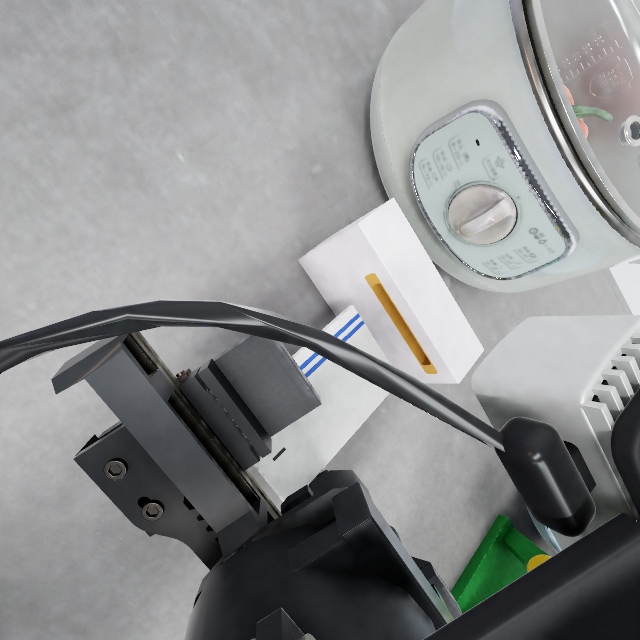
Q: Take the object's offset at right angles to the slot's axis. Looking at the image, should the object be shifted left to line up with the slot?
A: No
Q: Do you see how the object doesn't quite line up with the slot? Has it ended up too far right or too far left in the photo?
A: It's ended up too far left.
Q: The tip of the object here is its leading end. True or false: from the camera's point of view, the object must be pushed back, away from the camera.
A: False
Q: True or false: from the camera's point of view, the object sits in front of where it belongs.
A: False
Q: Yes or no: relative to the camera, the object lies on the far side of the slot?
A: Yes
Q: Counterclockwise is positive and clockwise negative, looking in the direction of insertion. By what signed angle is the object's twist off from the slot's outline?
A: -2°
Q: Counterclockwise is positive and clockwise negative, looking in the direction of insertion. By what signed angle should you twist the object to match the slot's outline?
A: +2°
